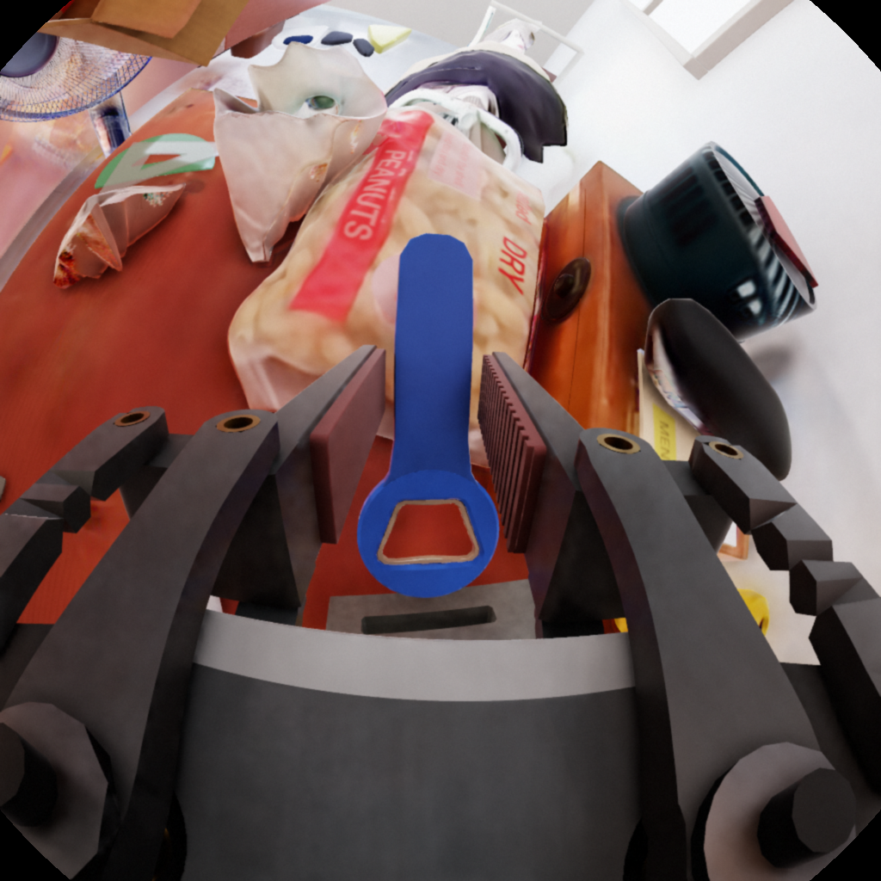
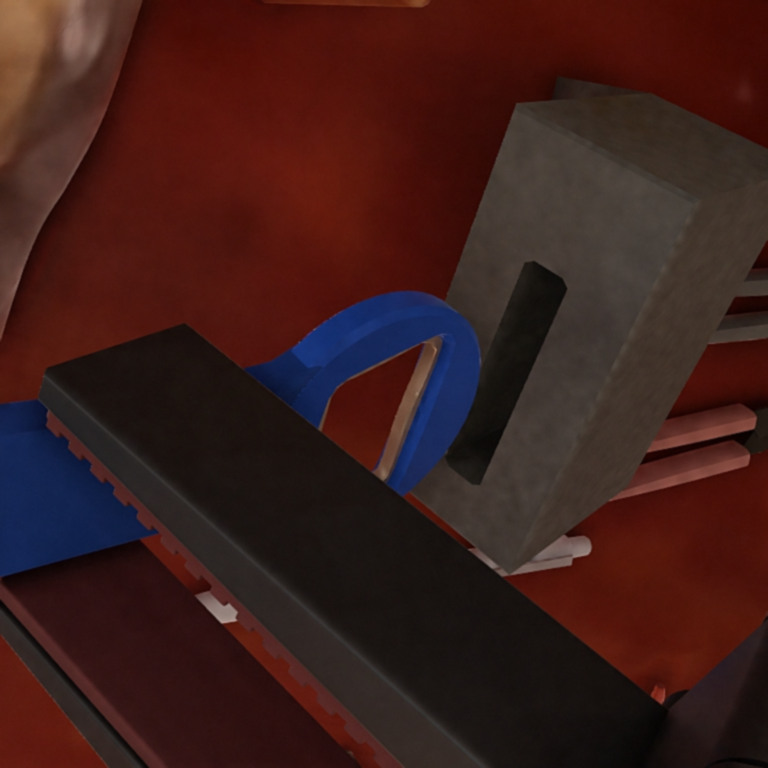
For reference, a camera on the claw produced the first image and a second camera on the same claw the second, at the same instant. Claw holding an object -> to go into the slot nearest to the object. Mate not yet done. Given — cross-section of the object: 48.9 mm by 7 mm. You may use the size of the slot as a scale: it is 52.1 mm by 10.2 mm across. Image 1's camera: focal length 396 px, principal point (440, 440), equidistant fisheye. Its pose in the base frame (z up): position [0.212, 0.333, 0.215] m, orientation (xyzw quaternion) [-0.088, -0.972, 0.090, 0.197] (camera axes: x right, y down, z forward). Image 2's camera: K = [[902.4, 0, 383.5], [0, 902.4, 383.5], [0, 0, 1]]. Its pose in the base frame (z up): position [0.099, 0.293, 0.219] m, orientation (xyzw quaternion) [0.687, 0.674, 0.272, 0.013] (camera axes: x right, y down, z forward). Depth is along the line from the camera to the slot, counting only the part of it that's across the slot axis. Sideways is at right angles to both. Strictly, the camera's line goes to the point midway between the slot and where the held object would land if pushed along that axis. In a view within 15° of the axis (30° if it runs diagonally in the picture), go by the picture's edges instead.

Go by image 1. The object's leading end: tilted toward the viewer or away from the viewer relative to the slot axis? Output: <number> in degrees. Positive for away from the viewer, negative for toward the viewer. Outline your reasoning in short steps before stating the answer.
Leading end at (427, 594)
50 mm back along its center line: (430, 461)
If it were straight, that would be at (424, 468)
The difference has a component of 9.4 px away from the viewer
At about 1.15 px/mm, that's 9.4 / 1.15 = 8.2 mm
Its rear end leans asin(8.2 / 50) = 9° that way, so its leading end points toward the viewer
Answer: -9
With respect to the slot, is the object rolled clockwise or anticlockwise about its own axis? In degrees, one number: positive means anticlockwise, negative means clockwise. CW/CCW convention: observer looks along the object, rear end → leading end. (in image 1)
1
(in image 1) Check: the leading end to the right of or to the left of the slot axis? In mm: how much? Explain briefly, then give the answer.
Leading end at (427, 594), slot at (428, 620)
Gap along the axis ≈ 13.8 mm
Pushed straight in, it lands at (428, 621)
Its miss has a component of 0.3 px to the left
Scale that way ≈ 2.6 px/mm
Offset = 0.3 / 2.6 = 0.1 mm
Answer: 0.1 mm left
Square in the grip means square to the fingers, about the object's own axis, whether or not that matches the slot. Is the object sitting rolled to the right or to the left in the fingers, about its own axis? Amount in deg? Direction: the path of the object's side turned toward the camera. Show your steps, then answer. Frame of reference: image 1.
Across its leading end, its midline runs from (404, 595) to (450, 593)
Square in the fingers, that would run from (404, 593) to (450, 595)
So it's rolled about 8° to the right
Answer: 8° right
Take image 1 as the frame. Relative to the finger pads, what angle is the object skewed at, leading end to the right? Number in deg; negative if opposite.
2
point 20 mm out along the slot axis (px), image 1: (427, 581)
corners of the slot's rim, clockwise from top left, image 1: (361, 616), (491, 604), (497, 621), (361, 634)
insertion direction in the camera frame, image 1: [0.01, 0.95, 0.31]
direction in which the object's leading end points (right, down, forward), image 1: [-0.03, 0.99, 0.14]
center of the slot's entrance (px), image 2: (501, 380)
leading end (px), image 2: (461, 400)
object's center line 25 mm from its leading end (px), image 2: (363, 420)
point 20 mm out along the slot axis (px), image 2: (441, 408)
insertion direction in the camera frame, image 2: [0.65, -0.26, 0.71]
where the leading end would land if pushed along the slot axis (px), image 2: (501, 381)
